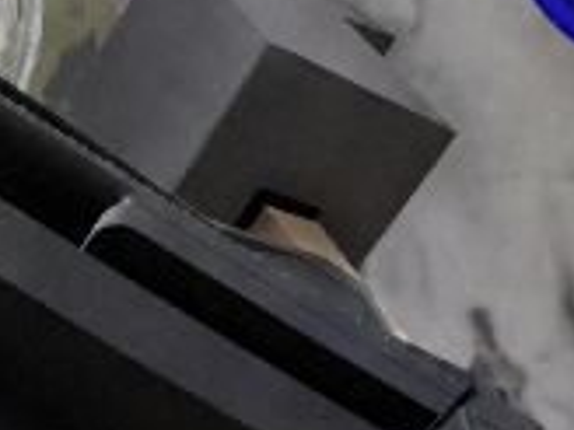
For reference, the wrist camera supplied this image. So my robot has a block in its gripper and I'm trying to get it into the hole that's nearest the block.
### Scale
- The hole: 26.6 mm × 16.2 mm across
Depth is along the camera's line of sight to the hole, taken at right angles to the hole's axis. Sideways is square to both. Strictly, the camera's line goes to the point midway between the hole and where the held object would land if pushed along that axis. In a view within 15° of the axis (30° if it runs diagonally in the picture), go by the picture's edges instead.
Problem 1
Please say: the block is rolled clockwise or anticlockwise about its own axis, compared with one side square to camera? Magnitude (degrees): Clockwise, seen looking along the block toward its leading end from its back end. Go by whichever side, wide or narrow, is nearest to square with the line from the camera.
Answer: Anticlockwise, 30°
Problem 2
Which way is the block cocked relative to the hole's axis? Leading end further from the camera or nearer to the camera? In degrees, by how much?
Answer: Nearer, 3°
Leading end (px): (257, 261)
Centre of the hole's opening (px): (255, 250)
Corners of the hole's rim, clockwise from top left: (259, 186), (322, 209), (251, 308), (187, 291)
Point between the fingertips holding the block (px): (293, 332)
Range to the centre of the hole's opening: 19.5 cm
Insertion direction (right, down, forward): [-0.35, -0.54, 0.76]
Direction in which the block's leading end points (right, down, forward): [-0.40, -0.55, 0.73]
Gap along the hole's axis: 0.15 cm
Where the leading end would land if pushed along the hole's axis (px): (255, 257)
